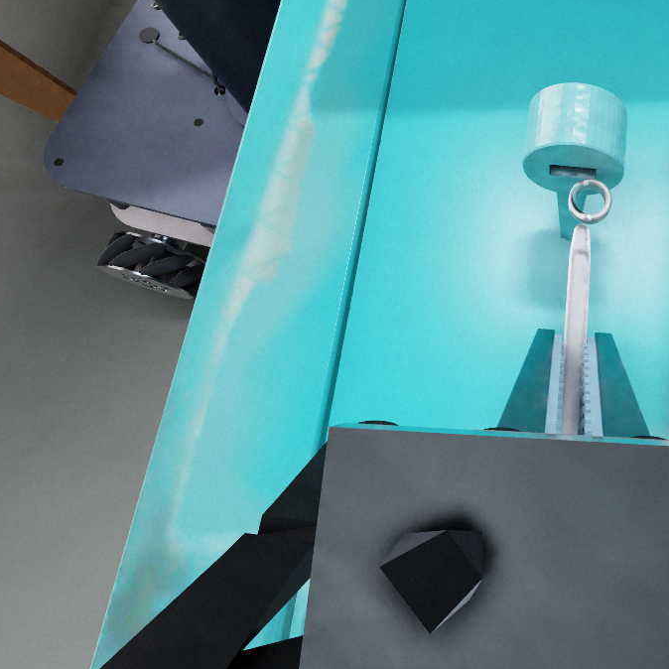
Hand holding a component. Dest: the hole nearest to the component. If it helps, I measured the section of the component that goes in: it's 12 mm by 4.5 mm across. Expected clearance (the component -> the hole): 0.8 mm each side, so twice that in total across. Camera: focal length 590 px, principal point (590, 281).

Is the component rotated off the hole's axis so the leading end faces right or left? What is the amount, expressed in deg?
left, 1.1°
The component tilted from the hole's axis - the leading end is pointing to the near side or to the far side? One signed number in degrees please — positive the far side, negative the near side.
-7.7
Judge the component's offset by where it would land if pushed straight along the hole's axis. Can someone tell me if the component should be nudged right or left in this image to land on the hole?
It should be nudged left.
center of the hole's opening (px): (573, 171)
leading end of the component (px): (591, 180)
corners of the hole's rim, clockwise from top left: (549, 164), (597, 168), (596, 179), (549, 174)
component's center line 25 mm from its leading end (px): (585, 267)
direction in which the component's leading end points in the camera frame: [0.06, -0.98, 0.19]
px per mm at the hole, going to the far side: 1.8
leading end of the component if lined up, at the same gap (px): (572, 179)
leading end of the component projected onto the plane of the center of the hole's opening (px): (591, 173)
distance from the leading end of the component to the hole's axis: 0.53 cm
